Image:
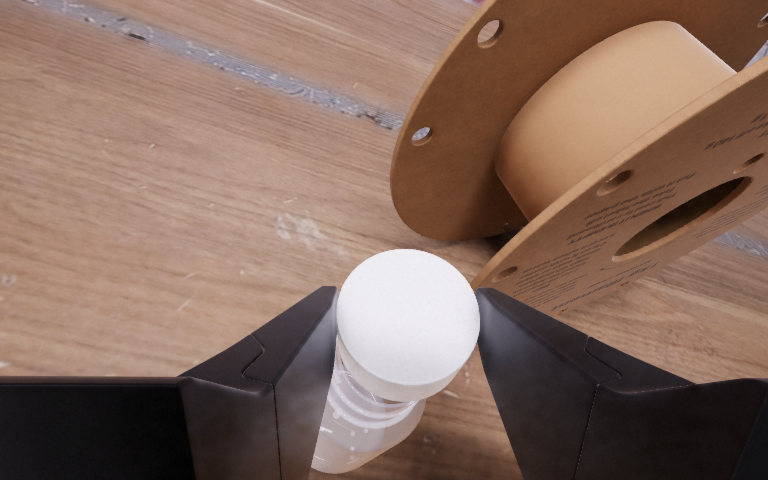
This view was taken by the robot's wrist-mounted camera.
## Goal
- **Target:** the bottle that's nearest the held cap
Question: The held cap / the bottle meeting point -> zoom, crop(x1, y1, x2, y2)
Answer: crop(310, 230, 520, 440)
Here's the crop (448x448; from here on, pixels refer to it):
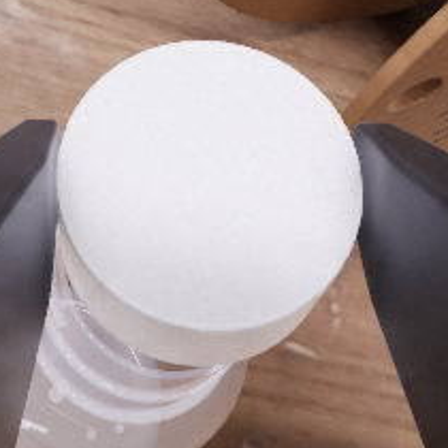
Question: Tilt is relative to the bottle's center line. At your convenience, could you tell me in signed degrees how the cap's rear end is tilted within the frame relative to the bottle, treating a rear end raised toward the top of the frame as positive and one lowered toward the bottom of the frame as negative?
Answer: -5°
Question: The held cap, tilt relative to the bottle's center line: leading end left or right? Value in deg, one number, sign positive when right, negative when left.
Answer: 14
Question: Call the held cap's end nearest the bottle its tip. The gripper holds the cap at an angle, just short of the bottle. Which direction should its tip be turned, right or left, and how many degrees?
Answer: Left, 14 degrees
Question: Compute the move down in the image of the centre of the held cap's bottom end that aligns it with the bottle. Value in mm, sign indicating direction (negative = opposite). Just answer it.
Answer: 3
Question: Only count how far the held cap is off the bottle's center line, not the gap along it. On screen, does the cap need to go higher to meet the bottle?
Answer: No
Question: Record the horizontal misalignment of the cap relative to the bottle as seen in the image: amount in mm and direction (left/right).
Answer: 1 mm right
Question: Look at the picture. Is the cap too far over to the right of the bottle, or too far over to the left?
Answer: right
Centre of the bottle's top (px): [166, 264]
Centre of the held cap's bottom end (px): [196, 222]
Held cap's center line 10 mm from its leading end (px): [203, 196]
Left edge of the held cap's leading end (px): [59, 216]
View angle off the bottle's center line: 27°
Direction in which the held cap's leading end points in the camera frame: [-0.06, 0.52, 0.85]
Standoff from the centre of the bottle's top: 9 mm
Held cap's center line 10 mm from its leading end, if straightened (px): [222, 191]
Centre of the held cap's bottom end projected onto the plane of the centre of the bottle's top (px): [176, 246]
